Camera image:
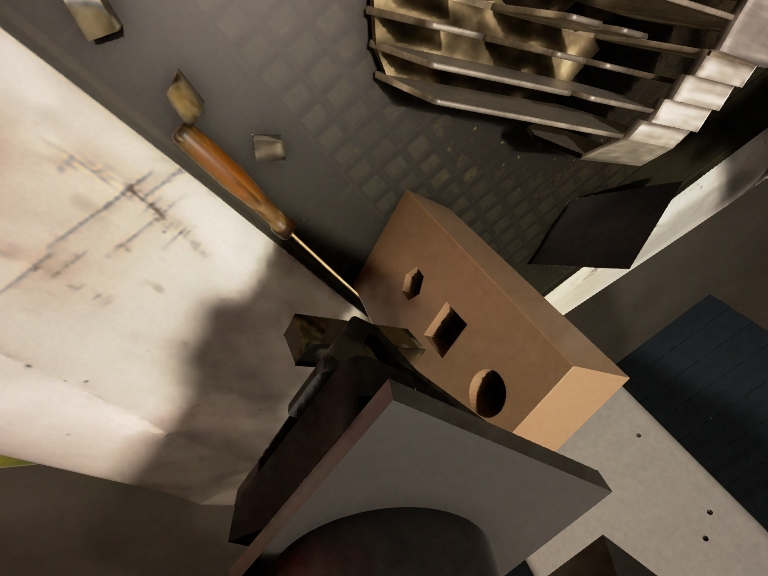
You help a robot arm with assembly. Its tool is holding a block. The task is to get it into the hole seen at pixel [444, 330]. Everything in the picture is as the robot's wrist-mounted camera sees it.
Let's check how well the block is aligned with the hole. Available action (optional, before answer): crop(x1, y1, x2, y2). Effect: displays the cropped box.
crop(200, 250, 480, 530)
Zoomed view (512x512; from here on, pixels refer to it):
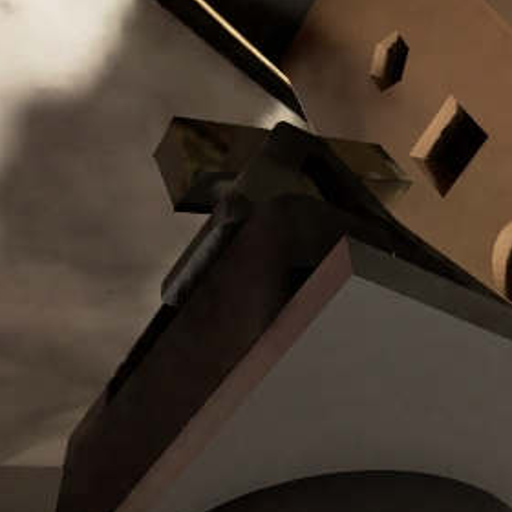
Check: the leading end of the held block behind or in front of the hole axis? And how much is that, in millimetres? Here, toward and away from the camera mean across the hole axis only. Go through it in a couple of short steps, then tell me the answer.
Leading end at [379, 186], hole at [446, 146]
Gap along the axis ≈ 10.9 mm
Pushed straight in, it lands at [409, 192]
Its miss has a component of 28.1 px away from the viewer
Scale that way ≈ 2.29 px/mm
Offset = 28.1 / 2.29 = 12.3 mm
Answer: behind, 12.3 mm
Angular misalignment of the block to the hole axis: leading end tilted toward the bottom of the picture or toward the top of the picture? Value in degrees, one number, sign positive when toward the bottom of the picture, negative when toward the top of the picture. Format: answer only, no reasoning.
-2
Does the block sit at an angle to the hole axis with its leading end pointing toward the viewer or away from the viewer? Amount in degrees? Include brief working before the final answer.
If it were straight, the block would be seen about 53° from end-on
It's seen about 42° from end-on
Its rear end leans 53 - 42 = 11° toward the viewer, so its leading end points away from the viewer
Answer: away, 11 degrees
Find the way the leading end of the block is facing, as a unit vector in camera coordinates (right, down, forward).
[0.70, 0.18, 0.69]
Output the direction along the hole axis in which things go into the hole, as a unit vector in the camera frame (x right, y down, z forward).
[0.82, 0.23, 0.53]
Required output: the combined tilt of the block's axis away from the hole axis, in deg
11 degrees
